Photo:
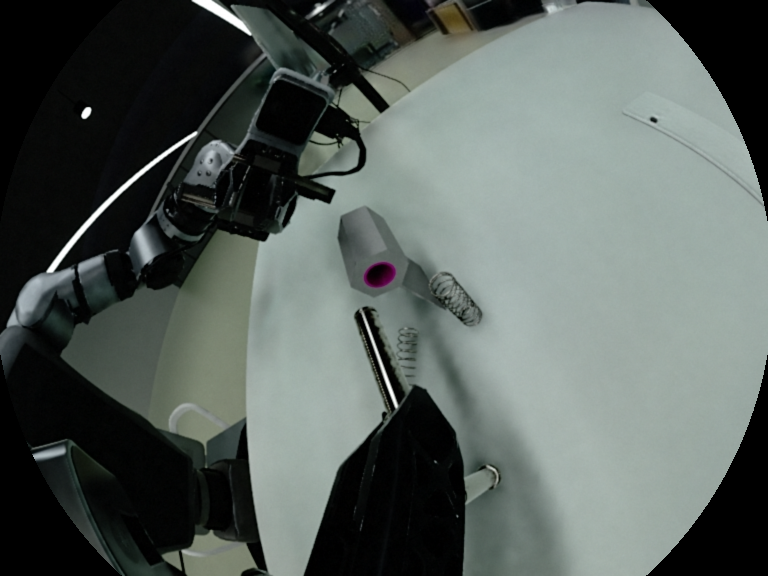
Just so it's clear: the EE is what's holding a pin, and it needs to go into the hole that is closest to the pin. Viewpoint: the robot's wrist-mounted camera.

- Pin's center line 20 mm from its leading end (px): (376,345)
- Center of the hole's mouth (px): (380,275)
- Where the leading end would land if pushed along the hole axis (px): (355,281)

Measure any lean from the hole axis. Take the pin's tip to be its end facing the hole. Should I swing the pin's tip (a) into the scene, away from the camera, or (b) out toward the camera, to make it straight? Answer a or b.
b
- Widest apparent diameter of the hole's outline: 28 px
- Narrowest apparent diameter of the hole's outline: 20 px

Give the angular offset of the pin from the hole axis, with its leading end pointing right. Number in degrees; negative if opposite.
-3
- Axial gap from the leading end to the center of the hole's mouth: 0.025 m

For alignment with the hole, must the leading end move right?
Yes

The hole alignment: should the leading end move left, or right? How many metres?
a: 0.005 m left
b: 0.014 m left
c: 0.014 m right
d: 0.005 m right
c
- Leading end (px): (365,314)
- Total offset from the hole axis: 0.014 m
